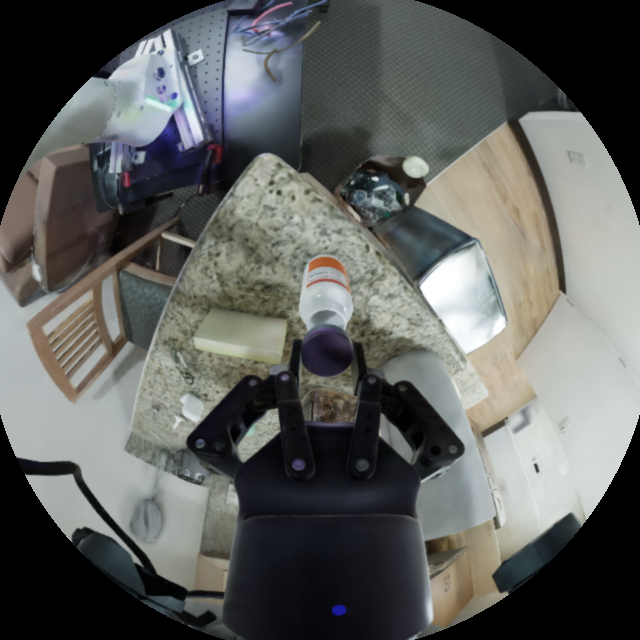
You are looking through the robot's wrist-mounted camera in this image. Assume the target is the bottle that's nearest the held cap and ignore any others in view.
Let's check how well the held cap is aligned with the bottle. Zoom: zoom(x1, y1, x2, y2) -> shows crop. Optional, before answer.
zoom(270, 280, 390, 400)
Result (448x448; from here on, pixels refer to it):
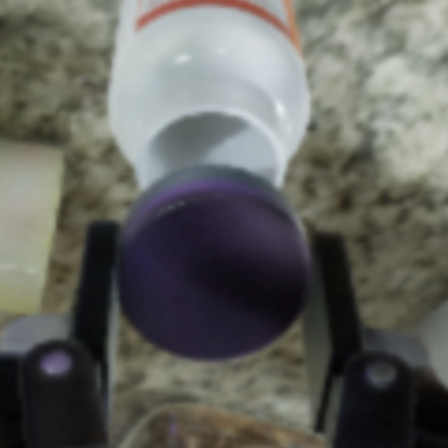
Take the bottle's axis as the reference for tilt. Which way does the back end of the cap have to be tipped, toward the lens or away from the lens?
Away from the lens
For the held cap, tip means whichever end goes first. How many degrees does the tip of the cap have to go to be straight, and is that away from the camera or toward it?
16°, toward the camera
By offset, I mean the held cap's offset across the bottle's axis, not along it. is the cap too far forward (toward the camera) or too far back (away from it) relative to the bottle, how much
too far back, 4.4 mm
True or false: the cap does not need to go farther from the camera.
True
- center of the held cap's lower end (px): (211, 250)
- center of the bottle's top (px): (210, 168)
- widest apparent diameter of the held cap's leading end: 188 px
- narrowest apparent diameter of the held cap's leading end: 164 px
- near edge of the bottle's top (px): (209, 105)
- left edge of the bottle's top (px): (134, 170)
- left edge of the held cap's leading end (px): (116, 253)
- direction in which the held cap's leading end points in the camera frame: [-0.01, -0.37, 0.93]
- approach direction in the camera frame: [0.01, -0.60, 0.80]
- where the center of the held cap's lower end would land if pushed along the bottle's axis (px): (209, 183)
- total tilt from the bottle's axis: 16°
